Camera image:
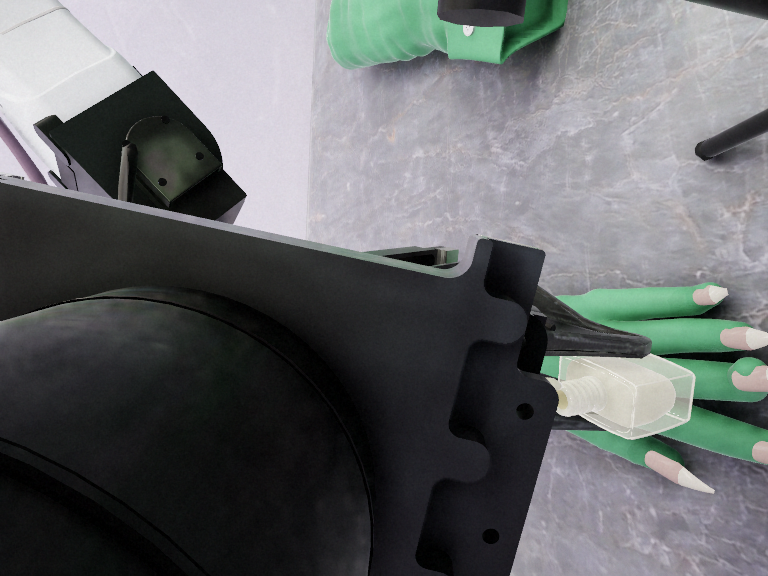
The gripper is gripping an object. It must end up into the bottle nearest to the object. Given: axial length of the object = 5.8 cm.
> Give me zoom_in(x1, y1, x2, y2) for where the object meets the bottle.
zoom_in(500, 330, 600, 430)
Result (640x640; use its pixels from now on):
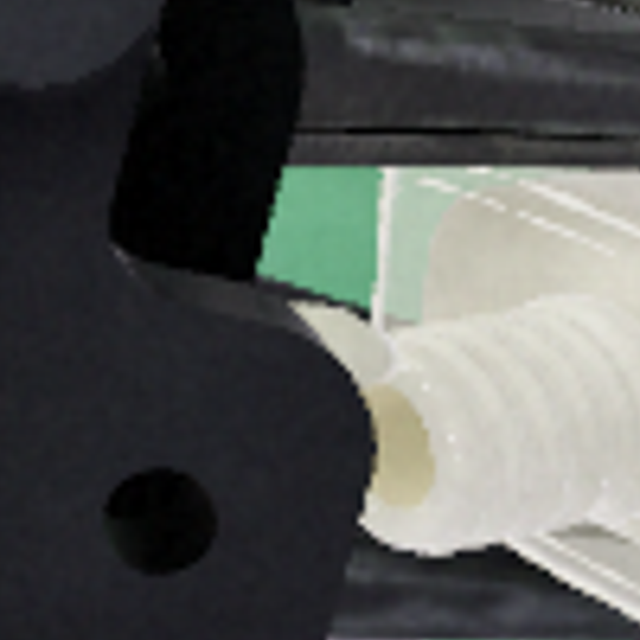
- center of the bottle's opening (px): (385, 446)
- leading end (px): (386, 356)
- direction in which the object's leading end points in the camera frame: [0.93, 0.17, 0.32]
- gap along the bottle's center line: 3 mm
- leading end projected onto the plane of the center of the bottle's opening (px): (437, 348)
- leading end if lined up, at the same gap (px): (334, 454)
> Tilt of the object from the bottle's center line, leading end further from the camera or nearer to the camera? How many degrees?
nearer, 2 degrees
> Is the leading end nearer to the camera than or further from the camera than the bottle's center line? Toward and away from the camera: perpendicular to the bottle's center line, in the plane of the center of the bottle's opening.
nearer
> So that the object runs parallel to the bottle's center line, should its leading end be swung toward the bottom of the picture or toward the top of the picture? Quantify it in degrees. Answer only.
up, 13 degrees
